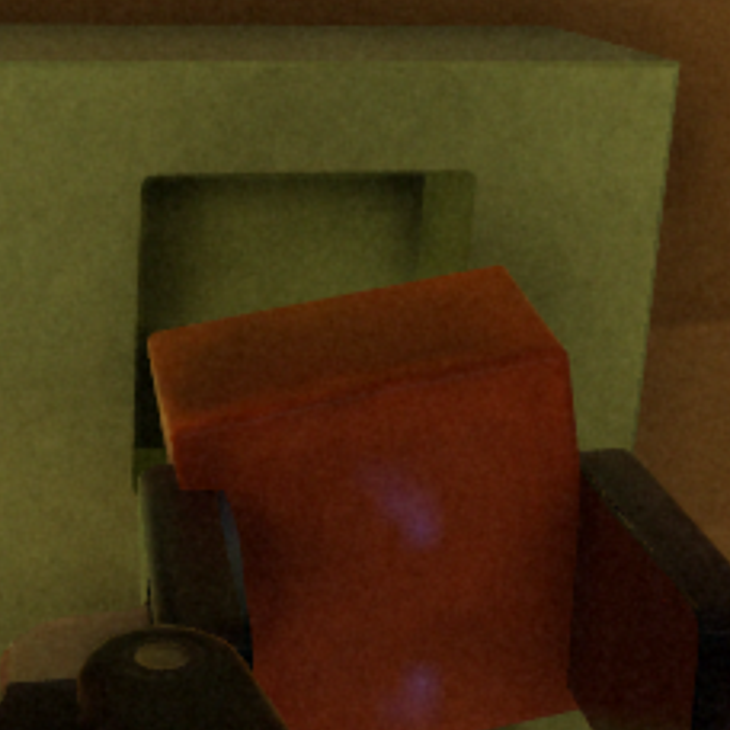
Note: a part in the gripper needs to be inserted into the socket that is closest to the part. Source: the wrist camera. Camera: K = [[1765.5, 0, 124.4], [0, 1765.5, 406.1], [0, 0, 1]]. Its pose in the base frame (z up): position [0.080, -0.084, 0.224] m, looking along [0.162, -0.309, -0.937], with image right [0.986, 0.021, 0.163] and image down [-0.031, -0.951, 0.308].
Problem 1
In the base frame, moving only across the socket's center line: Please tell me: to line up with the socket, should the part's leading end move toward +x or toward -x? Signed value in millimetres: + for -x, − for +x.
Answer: 1.1
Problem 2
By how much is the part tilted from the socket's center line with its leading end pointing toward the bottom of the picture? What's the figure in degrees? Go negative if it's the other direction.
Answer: -2
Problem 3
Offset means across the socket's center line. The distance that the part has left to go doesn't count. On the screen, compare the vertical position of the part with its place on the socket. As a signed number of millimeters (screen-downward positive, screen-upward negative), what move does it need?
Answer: -8.6 mm
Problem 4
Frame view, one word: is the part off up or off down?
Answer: down
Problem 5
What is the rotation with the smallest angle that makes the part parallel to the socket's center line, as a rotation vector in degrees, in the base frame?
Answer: [-2, 7, 0]
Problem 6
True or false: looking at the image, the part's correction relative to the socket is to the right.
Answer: False
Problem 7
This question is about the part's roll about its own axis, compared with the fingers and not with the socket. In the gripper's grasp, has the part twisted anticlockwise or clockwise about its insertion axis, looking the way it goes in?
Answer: Anticlockwise
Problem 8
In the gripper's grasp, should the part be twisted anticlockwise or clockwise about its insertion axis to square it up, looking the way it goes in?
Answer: Clockwise
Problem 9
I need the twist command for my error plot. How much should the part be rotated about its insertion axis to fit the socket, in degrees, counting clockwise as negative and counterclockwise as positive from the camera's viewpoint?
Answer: -12°
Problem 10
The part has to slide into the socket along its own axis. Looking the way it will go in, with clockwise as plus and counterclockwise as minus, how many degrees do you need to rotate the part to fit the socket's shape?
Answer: +12°
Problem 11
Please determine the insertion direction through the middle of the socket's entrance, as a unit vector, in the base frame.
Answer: [0.00, 0.00, -1.00]
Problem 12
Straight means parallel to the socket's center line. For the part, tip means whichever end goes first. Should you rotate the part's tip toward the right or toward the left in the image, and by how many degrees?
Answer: Toward the left, 7°
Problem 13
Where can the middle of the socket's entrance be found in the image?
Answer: (302, 337)
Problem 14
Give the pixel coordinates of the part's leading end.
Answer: (348, 458)
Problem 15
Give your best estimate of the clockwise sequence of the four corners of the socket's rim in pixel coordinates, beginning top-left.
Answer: (139, 173), (476, 170), (450, 486), (131, 499)
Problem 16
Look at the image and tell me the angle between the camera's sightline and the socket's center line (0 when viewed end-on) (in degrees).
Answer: 22
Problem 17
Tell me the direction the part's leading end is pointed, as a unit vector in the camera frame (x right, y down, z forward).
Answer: [-0.04, -0.35, 0.94]
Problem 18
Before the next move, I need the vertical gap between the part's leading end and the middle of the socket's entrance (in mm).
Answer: 16.7
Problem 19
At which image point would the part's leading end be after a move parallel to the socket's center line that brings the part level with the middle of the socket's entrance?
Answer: (307, 409)
